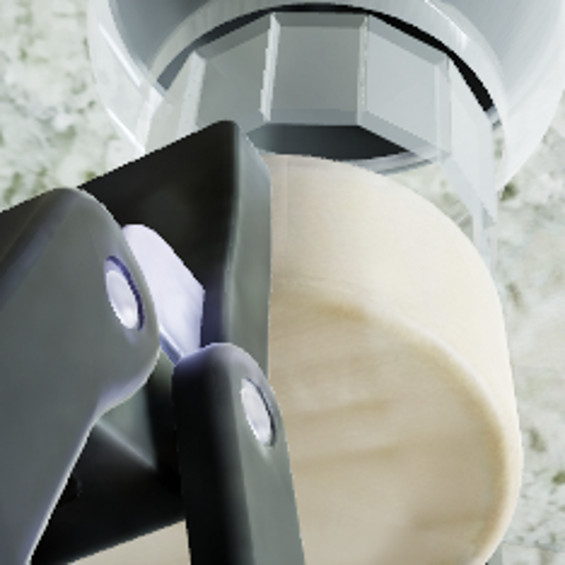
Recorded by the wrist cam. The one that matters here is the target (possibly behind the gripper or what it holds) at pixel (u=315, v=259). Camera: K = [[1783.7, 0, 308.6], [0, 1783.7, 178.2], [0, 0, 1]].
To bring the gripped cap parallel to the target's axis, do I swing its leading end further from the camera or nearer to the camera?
Nearer

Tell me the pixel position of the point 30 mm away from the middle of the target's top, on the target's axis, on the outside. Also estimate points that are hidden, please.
[302, 443]

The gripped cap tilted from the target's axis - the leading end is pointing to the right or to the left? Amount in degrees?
3° left

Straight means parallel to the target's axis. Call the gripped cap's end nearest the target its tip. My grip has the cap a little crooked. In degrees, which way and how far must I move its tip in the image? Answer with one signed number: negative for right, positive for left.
-3°

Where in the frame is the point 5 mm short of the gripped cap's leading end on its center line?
[275, 369]

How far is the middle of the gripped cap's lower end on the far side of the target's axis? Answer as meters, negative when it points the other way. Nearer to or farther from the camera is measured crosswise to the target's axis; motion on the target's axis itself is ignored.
-0.0005

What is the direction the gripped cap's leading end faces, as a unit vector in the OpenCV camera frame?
[0.00, -0.56, 0.83]

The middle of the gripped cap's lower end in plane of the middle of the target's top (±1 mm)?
No

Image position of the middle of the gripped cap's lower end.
[275, 340]

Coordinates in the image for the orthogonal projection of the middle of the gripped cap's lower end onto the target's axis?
[309, 346]

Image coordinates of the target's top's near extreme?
[328, 105]
